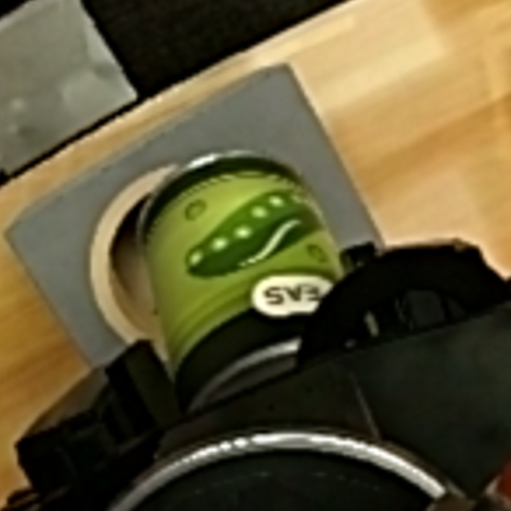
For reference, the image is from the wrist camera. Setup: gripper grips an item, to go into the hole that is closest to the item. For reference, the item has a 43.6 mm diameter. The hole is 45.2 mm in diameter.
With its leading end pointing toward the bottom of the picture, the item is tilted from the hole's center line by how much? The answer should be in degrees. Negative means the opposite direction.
-32
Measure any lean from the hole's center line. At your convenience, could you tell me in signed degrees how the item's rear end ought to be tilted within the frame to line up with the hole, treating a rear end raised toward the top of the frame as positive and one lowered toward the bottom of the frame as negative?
+32°
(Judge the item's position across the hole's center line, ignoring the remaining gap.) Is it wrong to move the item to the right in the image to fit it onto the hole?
Yes
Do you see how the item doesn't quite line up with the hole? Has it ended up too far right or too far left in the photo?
It's ended up too far right.
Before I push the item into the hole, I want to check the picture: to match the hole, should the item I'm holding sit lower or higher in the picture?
lower
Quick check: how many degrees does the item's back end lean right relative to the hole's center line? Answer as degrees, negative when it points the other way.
7
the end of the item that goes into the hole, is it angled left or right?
left
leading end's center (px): [226, 220]
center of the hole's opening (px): [193, 265]
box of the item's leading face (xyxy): [137, 147, 312, 285]
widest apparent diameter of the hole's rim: 172 px
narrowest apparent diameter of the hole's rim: 167 px
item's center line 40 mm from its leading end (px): [267, 341]
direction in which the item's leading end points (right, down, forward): [-0.28, -0.75, 0.60]
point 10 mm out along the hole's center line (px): [196, 273]
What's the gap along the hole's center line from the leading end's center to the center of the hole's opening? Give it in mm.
Hard to tell when looking along the axis: about 0 to 24 mm. A side view would help.
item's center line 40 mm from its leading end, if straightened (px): [248, 248]
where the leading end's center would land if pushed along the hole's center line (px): [219, 211]
